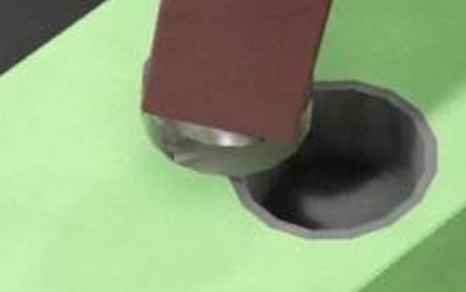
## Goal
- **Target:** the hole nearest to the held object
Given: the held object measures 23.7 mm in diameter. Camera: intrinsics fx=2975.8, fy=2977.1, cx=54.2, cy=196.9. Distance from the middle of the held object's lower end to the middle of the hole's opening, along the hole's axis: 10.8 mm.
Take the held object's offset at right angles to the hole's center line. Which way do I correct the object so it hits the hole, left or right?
right

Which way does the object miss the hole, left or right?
left

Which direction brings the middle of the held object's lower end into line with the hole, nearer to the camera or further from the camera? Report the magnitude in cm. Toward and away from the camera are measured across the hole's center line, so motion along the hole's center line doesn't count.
Nearer, 0.14 cm

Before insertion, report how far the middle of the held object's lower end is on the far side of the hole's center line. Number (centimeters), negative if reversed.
0.14

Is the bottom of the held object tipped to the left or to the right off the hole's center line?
Left
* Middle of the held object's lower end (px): (225, 111)
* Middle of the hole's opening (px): (332, 158)
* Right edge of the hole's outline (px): (426, 148)
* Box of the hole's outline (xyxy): [240, 89, 424, 229]
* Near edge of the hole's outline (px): (341, 230)
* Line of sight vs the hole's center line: 41°
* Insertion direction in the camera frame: [0.13, 0.64, 0.76]
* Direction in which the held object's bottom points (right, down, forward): [0.00, 0.65, 0.76]
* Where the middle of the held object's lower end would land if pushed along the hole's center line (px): (232, 161)
